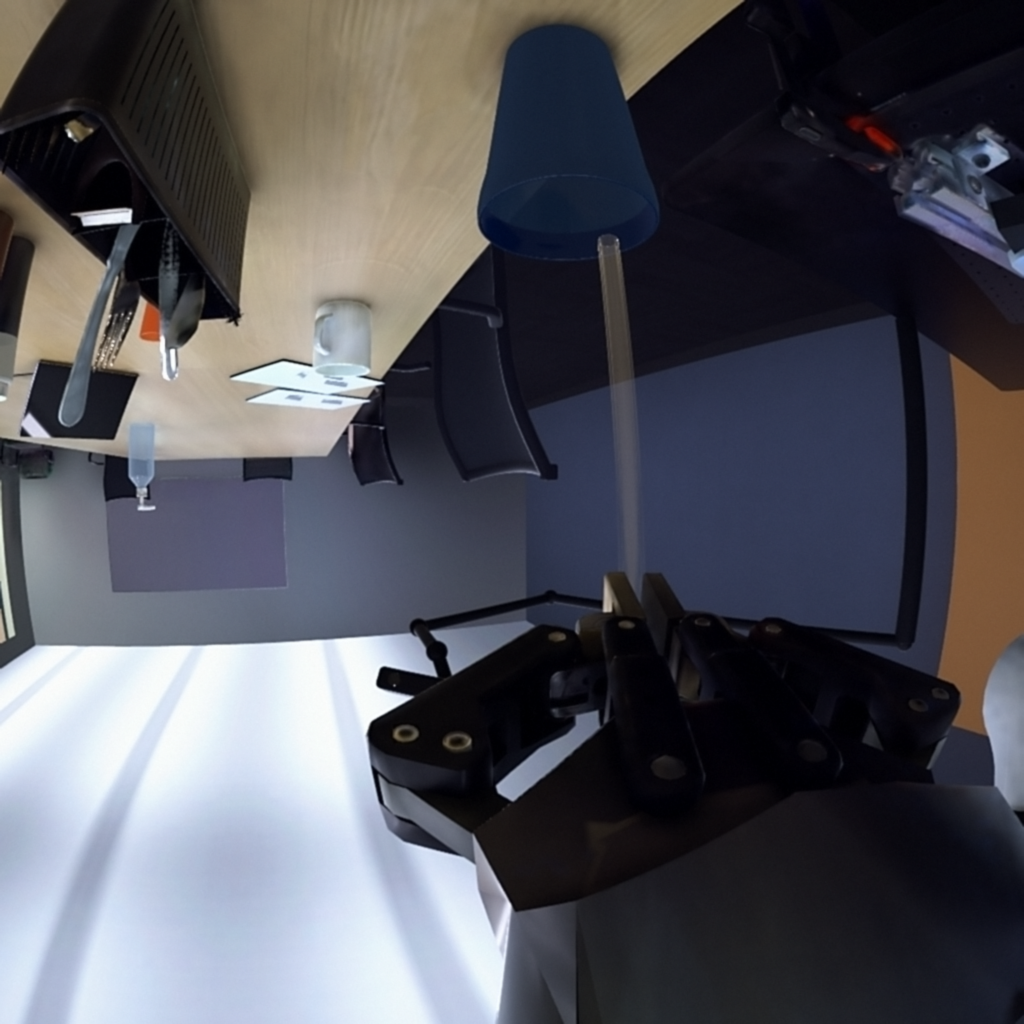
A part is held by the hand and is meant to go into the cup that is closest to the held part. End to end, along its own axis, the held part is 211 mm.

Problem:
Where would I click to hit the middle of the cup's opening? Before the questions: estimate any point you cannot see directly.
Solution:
[568, 224]
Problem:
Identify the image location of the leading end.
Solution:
[607, 240]
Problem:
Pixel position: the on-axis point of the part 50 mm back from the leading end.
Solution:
[617, 327]
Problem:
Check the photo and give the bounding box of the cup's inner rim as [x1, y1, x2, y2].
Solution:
[481, 177, 655, 259]
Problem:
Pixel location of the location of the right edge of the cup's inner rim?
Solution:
[655, 223]
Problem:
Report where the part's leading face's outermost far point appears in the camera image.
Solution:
[608, 247]
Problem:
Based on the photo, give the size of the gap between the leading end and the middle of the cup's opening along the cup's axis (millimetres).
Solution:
11 mm
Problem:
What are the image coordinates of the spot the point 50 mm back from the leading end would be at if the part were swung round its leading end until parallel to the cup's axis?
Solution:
[613, 342]
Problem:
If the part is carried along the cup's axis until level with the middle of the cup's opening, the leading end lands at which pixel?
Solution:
[606, 221]
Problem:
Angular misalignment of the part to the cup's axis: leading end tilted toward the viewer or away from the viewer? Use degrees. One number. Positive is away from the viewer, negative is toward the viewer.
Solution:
17
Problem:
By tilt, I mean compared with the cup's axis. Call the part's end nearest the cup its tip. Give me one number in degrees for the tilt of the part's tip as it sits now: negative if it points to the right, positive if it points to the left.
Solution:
+2°
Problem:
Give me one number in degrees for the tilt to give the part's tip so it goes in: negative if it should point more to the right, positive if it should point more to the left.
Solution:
-2°
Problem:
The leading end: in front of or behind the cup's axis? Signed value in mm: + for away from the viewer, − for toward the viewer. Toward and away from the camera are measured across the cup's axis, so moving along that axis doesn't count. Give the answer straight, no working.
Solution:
-2
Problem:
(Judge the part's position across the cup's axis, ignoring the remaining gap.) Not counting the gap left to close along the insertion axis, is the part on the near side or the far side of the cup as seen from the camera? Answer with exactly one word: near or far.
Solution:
near
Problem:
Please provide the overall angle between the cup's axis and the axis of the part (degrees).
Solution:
17 degrees
